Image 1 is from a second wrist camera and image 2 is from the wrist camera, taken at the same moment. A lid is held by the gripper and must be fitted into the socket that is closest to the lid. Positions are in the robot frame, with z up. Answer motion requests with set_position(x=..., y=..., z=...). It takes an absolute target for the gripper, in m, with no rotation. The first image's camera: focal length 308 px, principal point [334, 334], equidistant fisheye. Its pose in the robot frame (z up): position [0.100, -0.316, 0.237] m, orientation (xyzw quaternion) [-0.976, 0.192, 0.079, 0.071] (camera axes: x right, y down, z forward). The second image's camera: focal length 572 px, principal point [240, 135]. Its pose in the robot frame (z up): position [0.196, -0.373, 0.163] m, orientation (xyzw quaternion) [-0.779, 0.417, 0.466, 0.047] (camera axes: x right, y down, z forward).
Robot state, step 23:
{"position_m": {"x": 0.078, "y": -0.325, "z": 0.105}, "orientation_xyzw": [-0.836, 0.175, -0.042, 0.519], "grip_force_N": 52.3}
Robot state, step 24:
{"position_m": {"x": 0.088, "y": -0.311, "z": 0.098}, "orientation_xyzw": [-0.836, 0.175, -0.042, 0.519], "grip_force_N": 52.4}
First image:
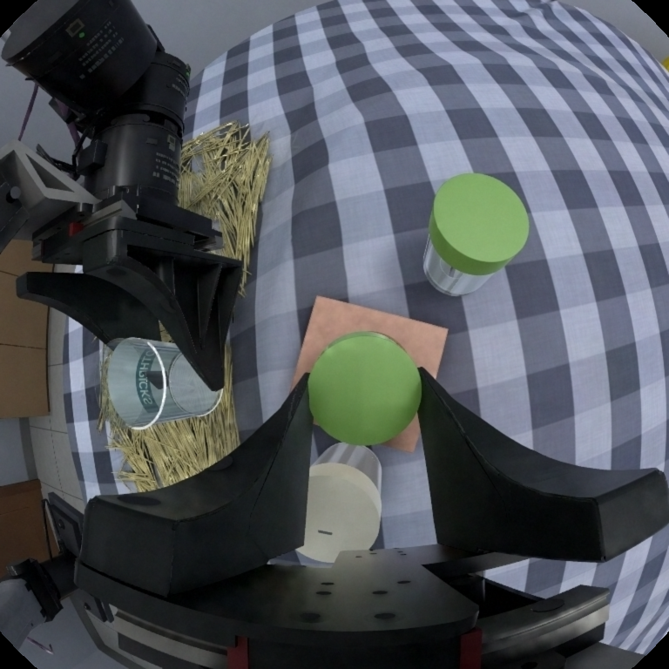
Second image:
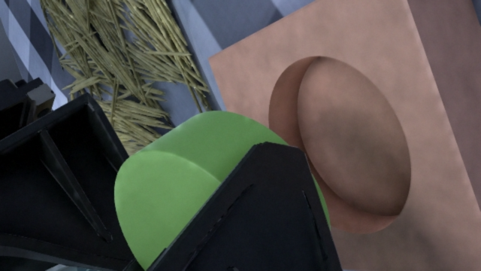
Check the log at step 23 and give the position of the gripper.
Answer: {"x": 0.078, "y": -0.325, "z": 0.105}
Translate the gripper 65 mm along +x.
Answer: set_position(x=0.153, y=-0.311, z=0.098)
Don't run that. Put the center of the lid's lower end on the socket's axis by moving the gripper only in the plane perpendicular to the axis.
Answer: set_position(x=0.089, y=-0.309, z=0.098)
